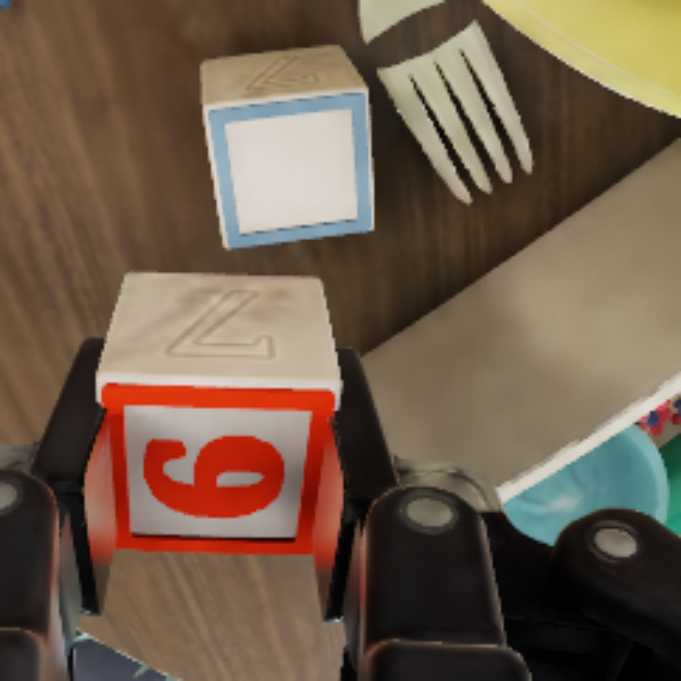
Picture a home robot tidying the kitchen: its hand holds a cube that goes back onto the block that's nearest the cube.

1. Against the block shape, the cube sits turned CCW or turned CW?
CW
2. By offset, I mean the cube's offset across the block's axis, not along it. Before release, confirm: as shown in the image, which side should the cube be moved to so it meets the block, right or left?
Right
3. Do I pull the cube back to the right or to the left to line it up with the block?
right
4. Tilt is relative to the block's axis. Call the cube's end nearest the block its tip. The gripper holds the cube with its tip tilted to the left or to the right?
The tip is tilted to the right.
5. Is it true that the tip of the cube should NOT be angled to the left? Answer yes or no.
no
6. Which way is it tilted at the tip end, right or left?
right
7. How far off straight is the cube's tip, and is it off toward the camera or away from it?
6.4°, away from the camera
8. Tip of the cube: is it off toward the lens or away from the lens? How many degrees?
Away from the lens, 6.4°
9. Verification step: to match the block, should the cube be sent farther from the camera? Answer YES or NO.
NO
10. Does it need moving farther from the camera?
No.
